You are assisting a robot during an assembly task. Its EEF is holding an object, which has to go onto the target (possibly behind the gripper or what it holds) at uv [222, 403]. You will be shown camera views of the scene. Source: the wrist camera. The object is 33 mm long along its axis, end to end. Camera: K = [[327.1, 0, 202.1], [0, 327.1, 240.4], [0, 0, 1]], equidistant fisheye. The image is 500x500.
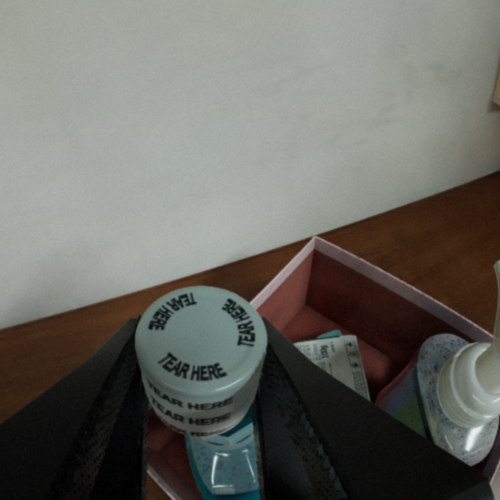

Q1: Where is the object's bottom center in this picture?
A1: [201, 390]

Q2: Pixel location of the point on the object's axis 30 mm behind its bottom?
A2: [201, 338]

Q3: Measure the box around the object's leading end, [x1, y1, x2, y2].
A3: [150, 347, 252, 437]

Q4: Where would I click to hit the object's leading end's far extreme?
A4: [185, 349]

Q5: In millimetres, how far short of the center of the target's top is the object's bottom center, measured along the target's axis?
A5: 10.4 mm

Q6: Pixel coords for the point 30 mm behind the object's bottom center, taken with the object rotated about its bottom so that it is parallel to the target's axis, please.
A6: [182, 349]

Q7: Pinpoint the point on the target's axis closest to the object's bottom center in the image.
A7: [219, 394]

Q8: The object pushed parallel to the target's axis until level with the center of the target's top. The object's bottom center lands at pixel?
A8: [205, 399]

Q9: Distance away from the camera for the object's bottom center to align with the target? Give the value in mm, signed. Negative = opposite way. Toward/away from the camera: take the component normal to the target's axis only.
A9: -3.7

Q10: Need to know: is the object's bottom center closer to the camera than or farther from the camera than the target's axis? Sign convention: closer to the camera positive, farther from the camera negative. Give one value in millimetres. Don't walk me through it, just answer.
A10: -3.7

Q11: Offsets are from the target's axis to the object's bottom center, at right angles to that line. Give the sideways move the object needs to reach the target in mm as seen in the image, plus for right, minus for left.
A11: +4.6 mm

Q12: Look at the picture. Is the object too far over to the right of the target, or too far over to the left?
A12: left

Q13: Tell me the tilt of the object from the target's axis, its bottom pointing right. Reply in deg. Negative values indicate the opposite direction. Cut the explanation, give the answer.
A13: -10

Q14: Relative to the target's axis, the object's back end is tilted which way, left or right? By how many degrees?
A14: Right, 10°

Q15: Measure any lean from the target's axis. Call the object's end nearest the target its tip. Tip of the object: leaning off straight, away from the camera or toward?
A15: Toward

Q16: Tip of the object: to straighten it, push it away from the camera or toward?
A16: Away
